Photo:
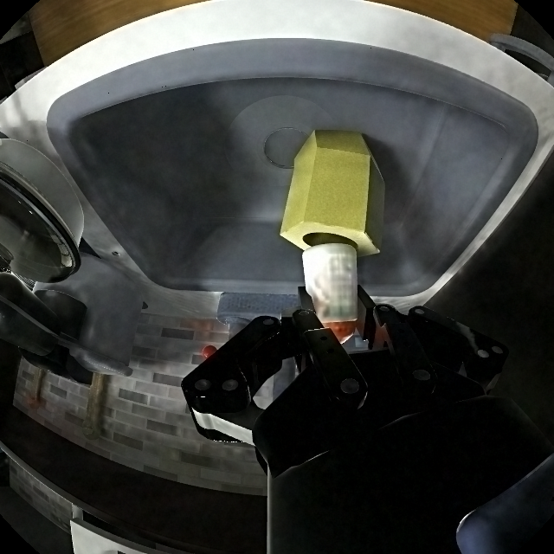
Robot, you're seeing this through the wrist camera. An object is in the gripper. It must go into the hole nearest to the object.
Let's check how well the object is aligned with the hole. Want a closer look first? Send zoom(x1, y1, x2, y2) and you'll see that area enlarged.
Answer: zoom(250, 220, 390, 360)
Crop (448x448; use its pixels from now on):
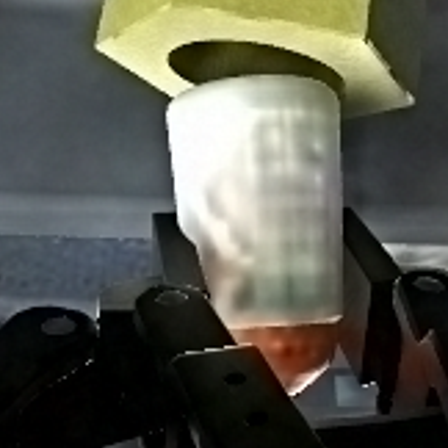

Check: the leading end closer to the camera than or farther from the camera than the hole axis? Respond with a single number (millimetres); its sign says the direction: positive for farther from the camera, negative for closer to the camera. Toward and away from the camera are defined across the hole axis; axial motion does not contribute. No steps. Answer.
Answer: 2.4

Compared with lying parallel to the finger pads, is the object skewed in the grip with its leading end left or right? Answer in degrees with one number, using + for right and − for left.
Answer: 0

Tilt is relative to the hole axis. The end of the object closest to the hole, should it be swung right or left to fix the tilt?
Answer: It should be swung right.
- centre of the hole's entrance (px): [256, 75]
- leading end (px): [251, 96]
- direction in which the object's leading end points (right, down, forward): [-0.03, -0.98, 0.17]
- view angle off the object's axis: 75 degrees
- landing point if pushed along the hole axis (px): [254, 79]
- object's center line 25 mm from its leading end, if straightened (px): [231, 216]
